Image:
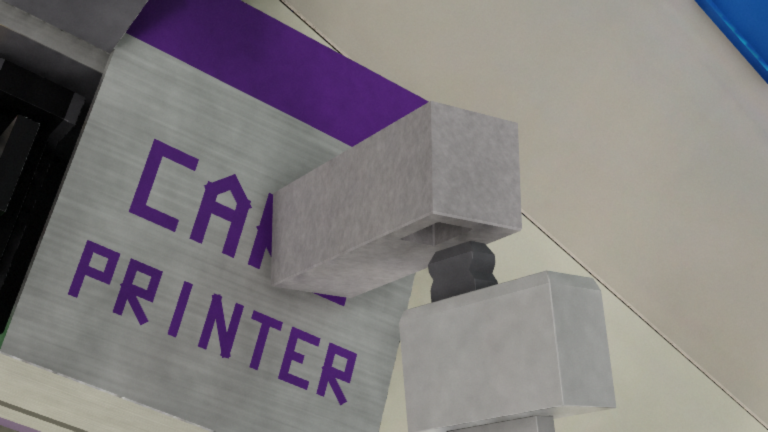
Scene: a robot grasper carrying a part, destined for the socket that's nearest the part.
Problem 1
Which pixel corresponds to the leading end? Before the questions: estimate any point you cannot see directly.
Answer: [459, 247]

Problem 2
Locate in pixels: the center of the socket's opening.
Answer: [436, 234]

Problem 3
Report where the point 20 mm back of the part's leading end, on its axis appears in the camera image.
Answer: [468, 333]

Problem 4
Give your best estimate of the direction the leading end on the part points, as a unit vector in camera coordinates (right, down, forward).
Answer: [-0.08, -0.96, 0.27]

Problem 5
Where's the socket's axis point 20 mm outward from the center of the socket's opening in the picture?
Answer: [437, 318]

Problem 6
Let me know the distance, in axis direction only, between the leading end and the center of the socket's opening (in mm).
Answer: 4

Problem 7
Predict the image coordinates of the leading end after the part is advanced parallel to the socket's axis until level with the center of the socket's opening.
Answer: [459, 231]

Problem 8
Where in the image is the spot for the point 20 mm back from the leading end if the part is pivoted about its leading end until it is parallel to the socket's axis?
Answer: [461, 332]

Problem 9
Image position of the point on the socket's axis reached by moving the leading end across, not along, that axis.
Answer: [436, 249]

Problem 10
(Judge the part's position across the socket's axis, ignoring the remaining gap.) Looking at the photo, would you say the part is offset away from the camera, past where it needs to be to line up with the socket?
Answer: No

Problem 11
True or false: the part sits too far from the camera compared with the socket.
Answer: False

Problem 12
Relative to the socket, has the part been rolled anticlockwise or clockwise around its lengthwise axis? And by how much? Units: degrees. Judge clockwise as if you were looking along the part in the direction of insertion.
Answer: 11° clockwise

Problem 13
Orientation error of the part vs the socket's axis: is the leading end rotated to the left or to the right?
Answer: left

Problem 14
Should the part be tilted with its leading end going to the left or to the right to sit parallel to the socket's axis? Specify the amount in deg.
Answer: 4° right

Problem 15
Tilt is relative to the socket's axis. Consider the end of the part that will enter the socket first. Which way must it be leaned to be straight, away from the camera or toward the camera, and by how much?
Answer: Away from the camera, 2°
